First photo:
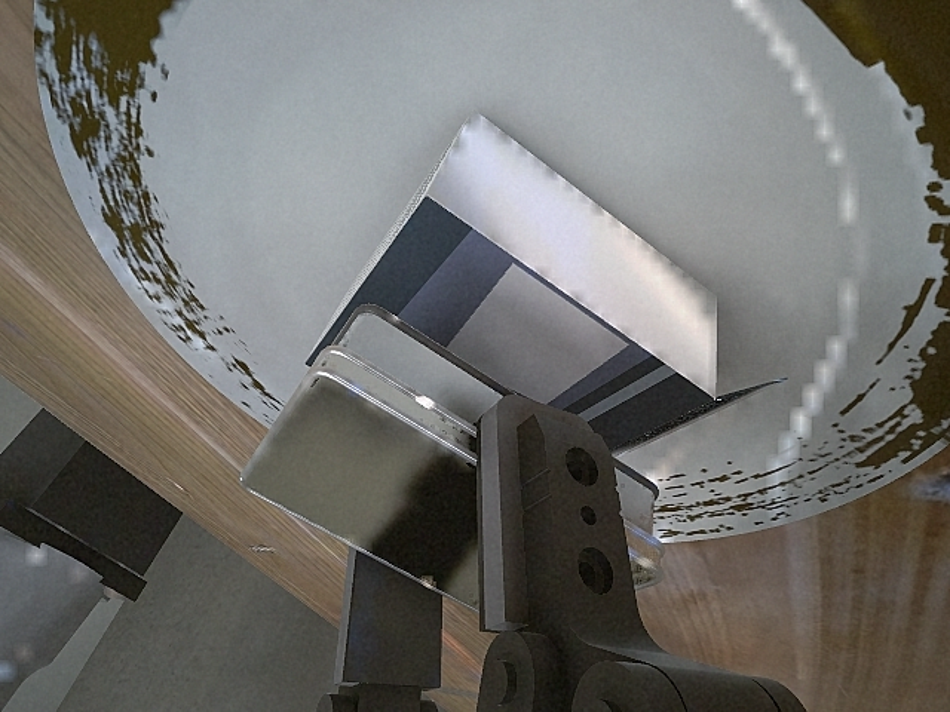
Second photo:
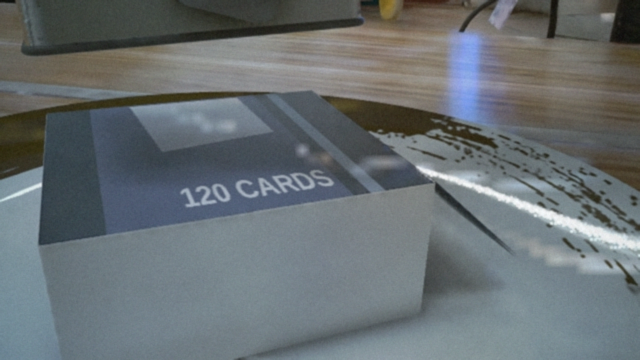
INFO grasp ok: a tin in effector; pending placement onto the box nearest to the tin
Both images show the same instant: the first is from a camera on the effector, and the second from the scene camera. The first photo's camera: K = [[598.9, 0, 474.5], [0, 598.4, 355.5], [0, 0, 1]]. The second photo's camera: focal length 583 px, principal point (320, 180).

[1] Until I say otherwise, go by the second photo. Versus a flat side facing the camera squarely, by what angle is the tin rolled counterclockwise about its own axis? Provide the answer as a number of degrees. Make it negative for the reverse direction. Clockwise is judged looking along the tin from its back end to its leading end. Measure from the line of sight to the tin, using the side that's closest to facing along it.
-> 11
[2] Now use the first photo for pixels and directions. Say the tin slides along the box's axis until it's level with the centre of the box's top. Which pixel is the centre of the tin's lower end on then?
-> (492, 360)
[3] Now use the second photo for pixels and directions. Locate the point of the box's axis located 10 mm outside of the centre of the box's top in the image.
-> (217, 105)
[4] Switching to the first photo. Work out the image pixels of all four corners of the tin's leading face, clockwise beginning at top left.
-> (365, 294), (668, 489), (528, 557), (282, 416)
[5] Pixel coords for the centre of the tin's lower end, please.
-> (462, 450)
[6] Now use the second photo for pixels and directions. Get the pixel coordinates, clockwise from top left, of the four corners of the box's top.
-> (45, 112), (315, 89), (442, 181), (34, 246)
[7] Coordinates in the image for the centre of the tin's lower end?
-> (190, 28)
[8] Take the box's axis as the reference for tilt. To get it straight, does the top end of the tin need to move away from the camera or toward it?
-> Toward
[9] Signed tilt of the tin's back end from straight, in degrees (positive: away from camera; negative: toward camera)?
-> +4°
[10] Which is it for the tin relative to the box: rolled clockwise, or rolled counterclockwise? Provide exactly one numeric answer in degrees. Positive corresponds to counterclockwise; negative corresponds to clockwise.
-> 2
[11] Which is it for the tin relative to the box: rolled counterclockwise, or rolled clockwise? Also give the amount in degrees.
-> counterclockwise, 2°
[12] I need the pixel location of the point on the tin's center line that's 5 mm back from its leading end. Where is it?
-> (187, 7)
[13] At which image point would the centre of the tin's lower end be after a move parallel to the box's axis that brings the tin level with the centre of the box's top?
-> (196, 134)
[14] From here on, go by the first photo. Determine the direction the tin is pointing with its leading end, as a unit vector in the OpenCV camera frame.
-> [0.25, -0.68, 0.69]
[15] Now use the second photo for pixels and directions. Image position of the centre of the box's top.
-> (219, 142)
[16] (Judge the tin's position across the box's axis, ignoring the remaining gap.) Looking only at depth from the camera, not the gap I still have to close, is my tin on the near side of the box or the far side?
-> It's on the far side.
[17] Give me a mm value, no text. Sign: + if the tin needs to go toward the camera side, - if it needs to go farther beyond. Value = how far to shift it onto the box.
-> 7.0
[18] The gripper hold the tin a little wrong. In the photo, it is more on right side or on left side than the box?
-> Left side
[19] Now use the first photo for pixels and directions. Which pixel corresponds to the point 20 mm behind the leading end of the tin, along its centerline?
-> (435, 529)
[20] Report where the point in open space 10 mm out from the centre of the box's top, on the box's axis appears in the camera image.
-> (479, 411)
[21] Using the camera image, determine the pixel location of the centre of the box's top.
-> (488, 381)
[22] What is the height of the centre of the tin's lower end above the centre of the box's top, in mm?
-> 27.5 mm
